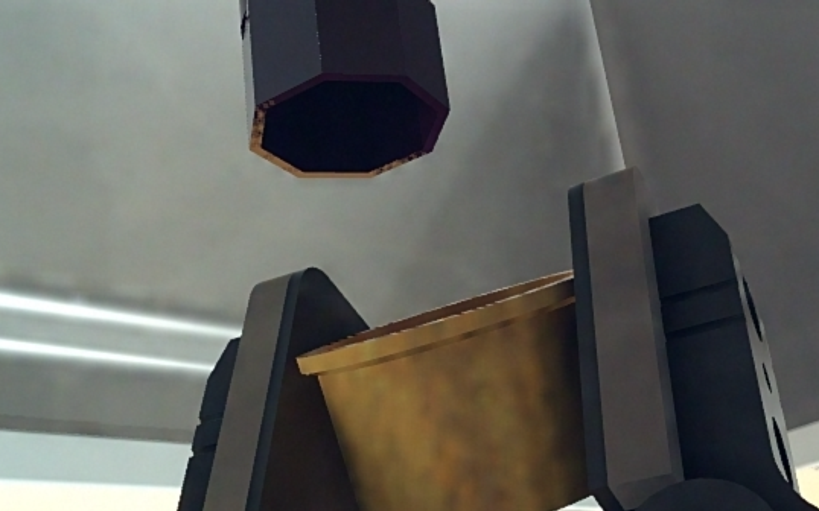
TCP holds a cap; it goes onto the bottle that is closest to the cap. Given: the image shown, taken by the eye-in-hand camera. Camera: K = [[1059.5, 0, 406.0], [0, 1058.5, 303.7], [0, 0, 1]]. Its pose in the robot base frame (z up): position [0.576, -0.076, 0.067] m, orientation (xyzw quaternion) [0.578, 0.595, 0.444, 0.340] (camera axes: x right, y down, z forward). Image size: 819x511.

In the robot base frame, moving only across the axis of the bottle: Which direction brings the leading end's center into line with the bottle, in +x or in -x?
+x
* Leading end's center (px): x=448, y=310
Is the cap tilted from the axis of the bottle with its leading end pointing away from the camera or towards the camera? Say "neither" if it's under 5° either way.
Towards
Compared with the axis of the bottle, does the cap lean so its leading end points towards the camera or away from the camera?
Towards
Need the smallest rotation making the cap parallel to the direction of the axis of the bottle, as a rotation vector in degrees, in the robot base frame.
[14, -21, 0]
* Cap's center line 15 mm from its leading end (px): x=490, y=447
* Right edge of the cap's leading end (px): x=600, y=263
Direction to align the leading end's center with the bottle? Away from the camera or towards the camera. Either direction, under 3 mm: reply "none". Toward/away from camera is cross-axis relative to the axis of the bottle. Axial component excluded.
Away
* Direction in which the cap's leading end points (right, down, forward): [-0.29, -0.96, -0.02]
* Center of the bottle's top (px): x=348, y=130
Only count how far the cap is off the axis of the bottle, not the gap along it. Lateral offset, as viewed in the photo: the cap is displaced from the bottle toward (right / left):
Right
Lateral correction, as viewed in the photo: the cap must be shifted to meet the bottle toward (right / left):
Left
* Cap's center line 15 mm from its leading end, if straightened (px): x=467, y=450
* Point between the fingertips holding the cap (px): x=470, y=321
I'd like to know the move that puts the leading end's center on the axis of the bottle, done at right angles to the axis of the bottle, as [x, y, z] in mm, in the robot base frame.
[14.7, -6.9, 0.0]
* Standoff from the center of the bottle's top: 0.0313 m
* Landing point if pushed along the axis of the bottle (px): x=414, y=59
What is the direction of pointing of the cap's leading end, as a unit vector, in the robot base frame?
[-0.36, -0.23, -0.90]
